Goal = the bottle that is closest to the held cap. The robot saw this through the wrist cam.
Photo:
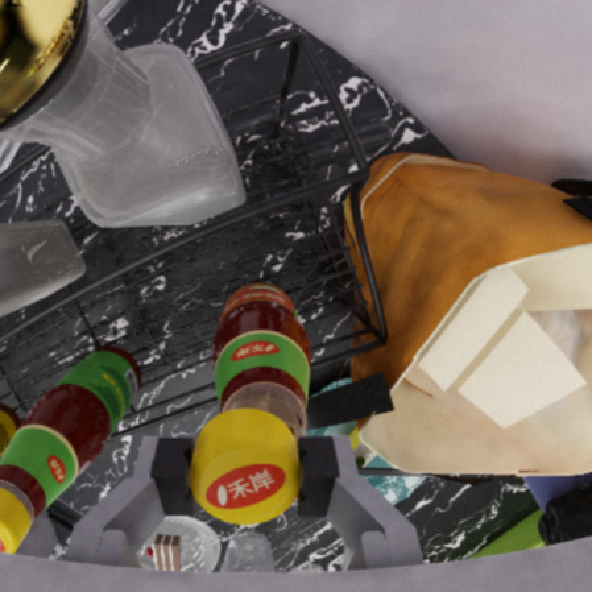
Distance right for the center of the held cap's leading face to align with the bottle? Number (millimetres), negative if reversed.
5.7
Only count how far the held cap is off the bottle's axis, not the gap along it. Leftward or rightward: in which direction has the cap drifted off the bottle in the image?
Leftward
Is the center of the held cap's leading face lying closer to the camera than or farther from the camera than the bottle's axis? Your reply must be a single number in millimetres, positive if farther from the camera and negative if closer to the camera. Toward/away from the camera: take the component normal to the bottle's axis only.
-0.5
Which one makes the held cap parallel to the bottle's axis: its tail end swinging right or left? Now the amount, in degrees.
0 deg
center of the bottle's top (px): [264, 449]
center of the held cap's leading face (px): [246, 453]
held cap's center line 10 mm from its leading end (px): [245, 472]
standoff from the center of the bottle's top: 2.7 mm
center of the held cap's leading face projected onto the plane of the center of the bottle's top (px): [246, 448]
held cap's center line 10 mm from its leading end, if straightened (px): [245, 471]
